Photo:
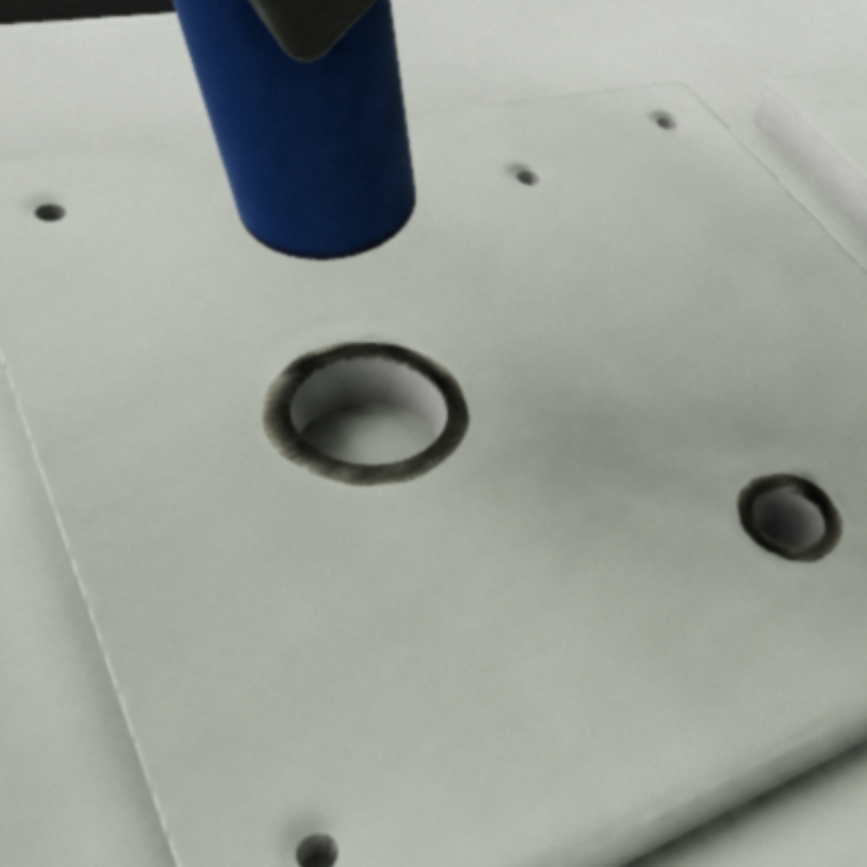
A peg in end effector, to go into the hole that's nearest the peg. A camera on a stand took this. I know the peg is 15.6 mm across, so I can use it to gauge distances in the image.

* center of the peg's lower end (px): [328, 202]
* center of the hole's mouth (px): [370, 407]
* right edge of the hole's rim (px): [448, 408]
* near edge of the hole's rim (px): [371, 465]
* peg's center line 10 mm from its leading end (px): [308, 109]
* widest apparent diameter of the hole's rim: 158 px
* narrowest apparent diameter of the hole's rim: 109 px
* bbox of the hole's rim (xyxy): [289, 354, 447, 464]
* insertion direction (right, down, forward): [-0.21, 0.64, 0.74]
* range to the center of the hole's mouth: 13.1 cm
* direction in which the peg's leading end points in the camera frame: [-0.09, 0.55, 0.83]
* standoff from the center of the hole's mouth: 29.6 mm
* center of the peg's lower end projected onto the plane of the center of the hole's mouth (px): [334, 425]
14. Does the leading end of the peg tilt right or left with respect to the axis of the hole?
right
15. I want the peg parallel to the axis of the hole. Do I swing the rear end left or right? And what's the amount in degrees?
8° right
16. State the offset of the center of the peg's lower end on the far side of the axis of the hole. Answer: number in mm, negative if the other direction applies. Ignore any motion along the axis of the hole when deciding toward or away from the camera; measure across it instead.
-2.8
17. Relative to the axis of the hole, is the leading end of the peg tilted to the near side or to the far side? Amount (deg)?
6° to the far side
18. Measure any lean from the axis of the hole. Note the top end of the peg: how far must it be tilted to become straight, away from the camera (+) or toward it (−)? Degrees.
6°
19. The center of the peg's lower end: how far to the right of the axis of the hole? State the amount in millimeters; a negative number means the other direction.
-3.9
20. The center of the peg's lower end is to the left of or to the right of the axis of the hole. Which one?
left
